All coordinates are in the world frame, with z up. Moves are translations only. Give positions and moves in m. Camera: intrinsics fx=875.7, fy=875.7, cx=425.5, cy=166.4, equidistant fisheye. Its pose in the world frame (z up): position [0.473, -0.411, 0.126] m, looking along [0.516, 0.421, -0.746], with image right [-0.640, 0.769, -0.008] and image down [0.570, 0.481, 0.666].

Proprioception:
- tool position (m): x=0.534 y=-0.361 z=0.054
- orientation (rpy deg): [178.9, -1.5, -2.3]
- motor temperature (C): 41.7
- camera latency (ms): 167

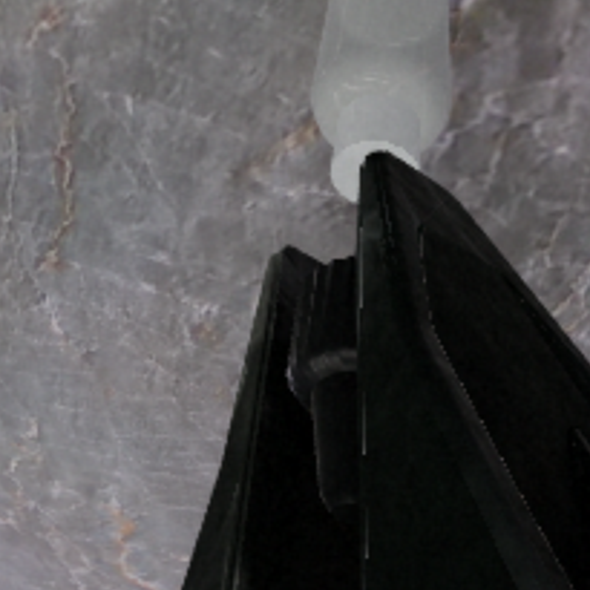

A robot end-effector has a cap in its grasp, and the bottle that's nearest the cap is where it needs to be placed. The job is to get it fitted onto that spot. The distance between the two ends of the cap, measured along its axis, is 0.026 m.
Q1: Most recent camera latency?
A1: 167 ms
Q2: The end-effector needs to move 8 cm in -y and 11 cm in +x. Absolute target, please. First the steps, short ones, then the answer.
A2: Now at x=0.534 y=-0.361 z=0.054
Move by x=0.110 y=-0.080 z=0.000
x: 0.534 + 0.110 = 0.644
y: -0.361 - 0.080 = -0.441
z: 0.054 + 0.000 = 0.054
Answer: x=0.644 y=-0.441 z=0.054
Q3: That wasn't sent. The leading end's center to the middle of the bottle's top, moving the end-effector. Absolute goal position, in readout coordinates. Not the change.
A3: x=0.536 y=-0.360 z=0.031
